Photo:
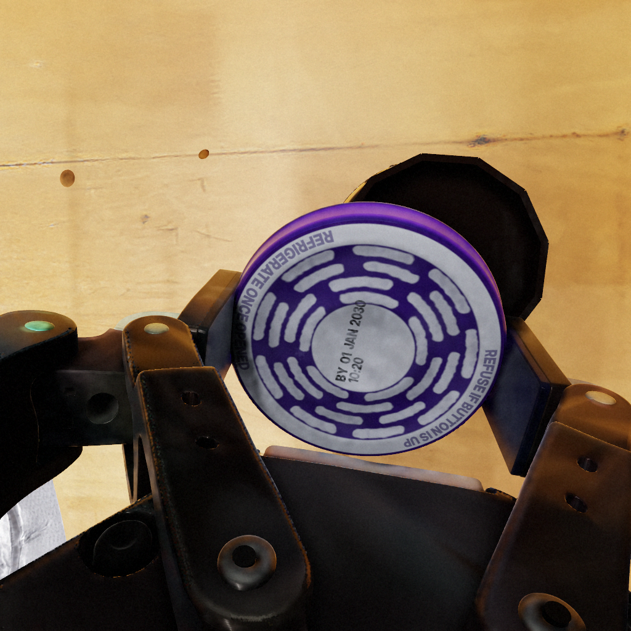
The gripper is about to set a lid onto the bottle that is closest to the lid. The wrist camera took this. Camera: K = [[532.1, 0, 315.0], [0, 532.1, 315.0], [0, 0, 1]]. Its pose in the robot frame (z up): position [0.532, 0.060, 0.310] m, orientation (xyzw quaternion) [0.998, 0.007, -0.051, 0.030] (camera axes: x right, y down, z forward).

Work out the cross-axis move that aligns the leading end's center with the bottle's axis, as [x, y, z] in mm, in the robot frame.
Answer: [20.1, 18.9, 0.0]

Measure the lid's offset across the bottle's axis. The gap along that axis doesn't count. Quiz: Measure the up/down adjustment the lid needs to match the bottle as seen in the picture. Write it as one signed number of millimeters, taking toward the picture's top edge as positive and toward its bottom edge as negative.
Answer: +18.7 mm

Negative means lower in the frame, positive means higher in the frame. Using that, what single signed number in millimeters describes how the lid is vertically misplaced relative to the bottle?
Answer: -18.7 mm
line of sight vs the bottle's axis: 7 deg
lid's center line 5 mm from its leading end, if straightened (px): (363, 334)
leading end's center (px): (363, 332)

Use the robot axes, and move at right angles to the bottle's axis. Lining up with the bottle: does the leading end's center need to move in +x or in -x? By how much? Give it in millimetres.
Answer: 20.1 mm +x
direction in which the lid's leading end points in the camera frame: [0.11, -0.46, 0.88]

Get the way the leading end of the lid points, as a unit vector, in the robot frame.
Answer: [0.01, 0.41, -0.91]

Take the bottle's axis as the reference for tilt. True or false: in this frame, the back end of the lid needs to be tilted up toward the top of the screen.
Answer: True

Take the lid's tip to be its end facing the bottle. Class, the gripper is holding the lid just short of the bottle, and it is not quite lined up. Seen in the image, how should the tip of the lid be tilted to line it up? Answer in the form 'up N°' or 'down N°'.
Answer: down 24°
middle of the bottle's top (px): (438, 260)

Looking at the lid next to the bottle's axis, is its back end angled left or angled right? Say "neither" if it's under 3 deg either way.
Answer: neither

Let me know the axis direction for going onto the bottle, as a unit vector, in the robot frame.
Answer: [0.00, 0.00, -1.00]
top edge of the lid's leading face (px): (362, 200)
